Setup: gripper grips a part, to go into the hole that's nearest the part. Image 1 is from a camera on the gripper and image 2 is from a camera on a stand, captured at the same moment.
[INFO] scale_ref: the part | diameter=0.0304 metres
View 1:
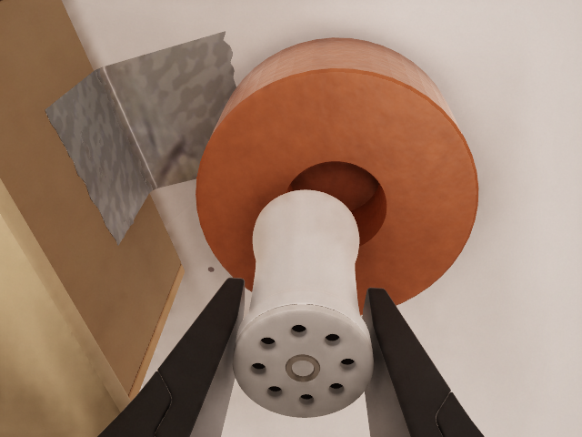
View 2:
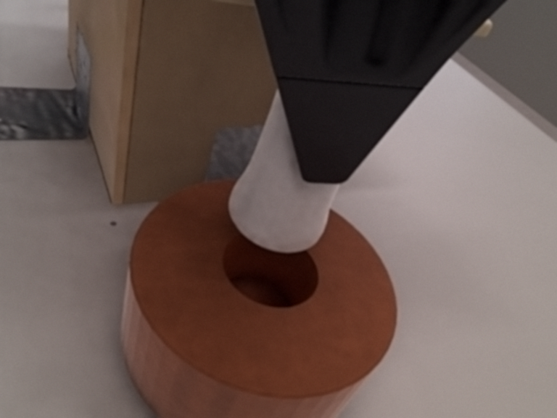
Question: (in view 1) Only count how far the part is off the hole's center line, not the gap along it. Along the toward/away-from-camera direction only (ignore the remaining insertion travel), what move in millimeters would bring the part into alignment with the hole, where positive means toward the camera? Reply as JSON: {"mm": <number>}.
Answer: {"mm": 1.6}
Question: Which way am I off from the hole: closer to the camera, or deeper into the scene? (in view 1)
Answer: Deeper into the scene.
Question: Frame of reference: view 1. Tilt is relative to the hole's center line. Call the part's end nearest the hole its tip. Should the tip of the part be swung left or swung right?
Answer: It should be swung right.
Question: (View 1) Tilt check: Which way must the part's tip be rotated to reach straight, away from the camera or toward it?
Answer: The tip must be rotated 2° toward the camera.
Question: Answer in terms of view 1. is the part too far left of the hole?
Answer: yes
